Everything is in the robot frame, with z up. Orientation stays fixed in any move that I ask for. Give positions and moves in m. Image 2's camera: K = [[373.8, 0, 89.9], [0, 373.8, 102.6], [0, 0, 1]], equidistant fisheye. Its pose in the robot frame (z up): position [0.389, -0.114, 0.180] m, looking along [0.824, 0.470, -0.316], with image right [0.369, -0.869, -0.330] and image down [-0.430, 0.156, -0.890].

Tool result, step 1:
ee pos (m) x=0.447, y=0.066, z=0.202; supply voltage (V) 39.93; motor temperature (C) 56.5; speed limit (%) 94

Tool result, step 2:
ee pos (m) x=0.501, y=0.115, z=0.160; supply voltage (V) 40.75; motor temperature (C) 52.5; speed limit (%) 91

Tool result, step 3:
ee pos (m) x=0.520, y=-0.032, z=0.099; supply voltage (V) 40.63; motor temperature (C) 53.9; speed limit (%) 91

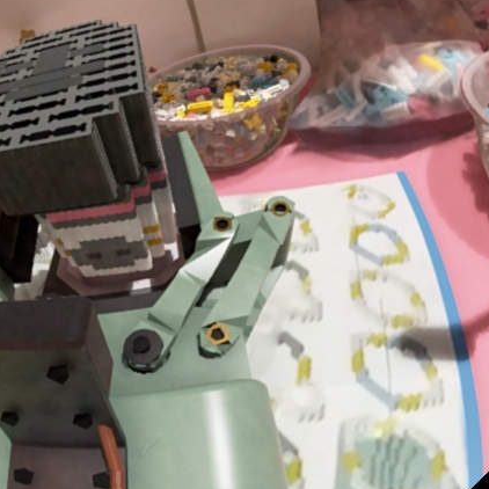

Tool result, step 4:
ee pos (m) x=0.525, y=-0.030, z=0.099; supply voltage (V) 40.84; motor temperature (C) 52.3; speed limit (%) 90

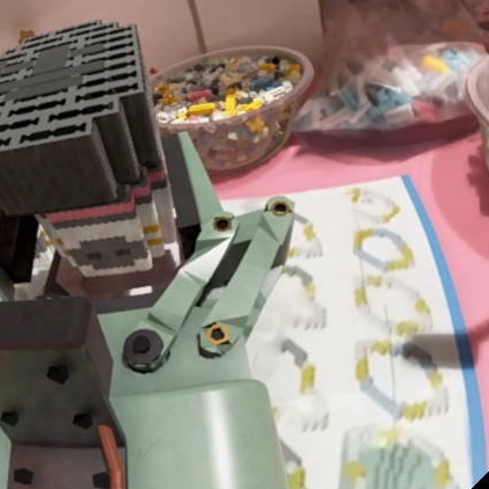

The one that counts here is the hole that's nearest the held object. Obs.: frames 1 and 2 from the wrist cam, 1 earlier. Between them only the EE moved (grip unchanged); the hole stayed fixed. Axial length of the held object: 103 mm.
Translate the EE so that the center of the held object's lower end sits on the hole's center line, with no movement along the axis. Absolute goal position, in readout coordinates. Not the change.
x=0.524, y=-0.031, z=0.099
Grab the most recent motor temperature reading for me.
52.3 C
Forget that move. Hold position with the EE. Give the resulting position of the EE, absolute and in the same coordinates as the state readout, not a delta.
x=0.525, y=-0.030, z=0.099
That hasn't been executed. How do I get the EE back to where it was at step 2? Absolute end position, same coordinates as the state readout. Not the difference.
x=0.501, y=0.115, z=0.160
